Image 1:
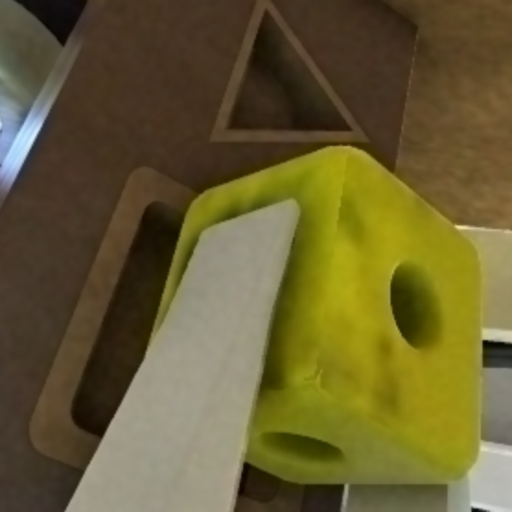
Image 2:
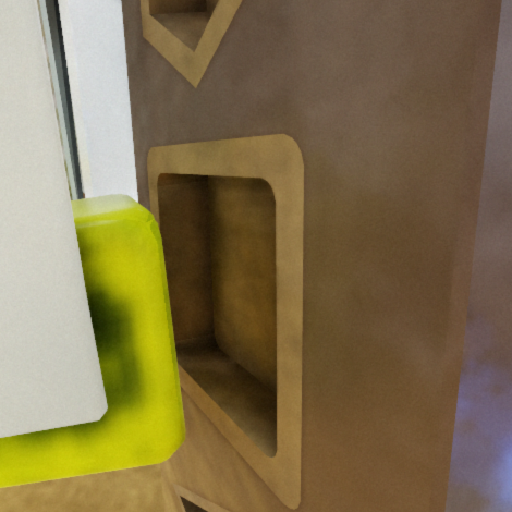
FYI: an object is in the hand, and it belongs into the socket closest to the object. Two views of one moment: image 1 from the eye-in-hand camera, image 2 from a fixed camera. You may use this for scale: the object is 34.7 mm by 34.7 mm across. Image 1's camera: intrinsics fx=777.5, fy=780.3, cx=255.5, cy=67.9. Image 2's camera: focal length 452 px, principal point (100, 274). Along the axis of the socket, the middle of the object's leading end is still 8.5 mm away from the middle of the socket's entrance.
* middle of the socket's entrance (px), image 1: (209, 345)
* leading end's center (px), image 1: (237, 336)
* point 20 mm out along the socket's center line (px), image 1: (276, 325)
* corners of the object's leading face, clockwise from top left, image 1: (186, 192), (321, 283), (289, 485), (124, 407)
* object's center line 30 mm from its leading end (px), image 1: (389, 309)
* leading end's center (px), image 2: (157, 304)
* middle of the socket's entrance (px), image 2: (205, 293)
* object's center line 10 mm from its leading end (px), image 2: (95, 314)
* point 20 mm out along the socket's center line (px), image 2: (87, 315)
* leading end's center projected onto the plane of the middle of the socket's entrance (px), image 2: (205, 295)
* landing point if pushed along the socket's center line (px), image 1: (211, 343)

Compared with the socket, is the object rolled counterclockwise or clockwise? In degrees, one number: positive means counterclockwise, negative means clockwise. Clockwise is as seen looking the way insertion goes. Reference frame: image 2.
1

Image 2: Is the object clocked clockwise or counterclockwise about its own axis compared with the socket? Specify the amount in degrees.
counterclockwise, 1°

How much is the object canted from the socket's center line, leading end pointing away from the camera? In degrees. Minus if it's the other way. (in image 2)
-12

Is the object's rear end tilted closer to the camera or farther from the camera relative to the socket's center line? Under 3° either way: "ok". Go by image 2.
farther

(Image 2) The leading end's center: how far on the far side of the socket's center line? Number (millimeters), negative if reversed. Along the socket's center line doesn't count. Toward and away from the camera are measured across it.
0.3

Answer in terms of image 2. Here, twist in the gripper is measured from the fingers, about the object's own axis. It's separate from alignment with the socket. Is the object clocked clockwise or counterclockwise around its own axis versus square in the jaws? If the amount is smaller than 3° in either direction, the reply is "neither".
neither

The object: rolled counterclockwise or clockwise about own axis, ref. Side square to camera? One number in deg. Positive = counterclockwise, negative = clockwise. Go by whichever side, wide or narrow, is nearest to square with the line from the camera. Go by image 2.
-19

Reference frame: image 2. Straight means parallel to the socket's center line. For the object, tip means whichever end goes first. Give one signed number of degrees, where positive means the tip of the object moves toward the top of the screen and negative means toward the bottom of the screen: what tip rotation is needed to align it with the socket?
2

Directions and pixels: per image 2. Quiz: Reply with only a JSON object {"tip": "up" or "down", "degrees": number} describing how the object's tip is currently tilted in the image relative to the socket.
{"tip": "down", "degrees": 2}

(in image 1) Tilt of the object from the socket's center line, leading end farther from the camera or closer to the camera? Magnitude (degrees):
closer, 11°

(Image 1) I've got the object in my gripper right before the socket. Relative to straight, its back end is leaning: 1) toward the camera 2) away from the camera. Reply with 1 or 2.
2
